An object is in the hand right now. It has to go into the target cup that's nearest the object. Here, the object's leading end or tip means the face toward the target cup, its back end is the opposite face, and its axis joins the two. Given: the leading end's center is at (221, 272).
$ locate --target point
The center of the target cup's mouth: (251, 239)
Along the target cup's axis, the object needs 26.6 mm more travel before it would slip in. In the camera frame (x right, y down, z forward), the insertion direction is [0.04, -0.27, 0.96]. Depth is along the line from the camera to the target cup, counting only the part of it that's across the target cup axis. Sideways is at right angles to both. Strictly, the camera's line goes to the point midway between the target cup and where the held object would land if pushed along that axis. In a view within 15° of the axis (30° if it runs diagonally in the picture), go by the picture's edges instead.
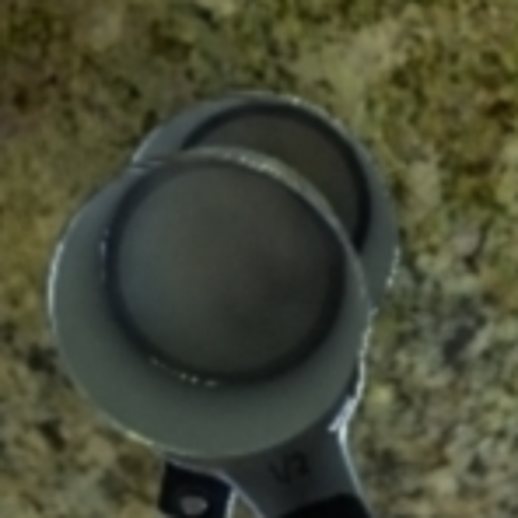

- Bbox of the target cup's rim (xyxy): [114, 97, 393, 369]
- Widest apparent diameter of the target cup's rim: 279 px
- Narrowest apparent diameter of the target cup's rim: 270 px
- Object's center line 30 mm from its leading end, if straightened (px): (202, 311)
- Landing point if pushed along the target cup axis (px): (234, 246)

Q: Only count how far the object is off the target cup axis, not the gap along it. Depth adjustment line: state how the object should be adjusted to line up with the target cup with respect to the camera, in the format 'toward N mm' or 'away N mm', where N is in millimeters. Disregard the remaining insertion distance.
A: toward 4 mm
